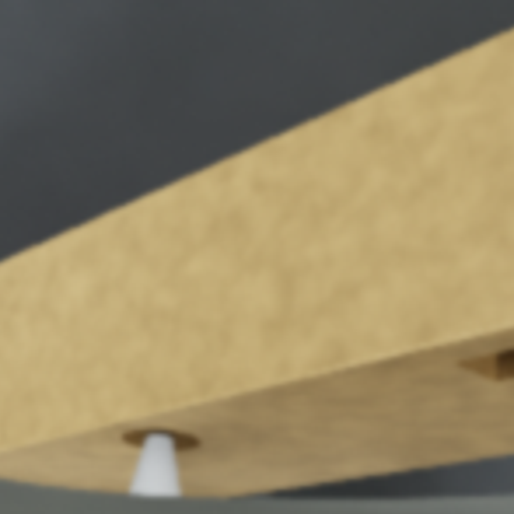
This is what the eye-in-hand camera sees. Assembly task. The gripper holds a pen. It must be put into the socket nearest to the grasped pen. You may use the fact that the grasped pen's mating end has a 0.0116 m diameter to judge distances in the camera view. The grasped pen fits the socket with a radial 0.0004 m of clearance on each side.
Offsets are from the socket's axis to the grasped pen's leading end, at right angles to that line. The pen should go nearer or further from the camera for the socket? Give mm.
Further, 3 mm.

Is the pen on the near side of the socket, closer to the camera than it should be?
Yes
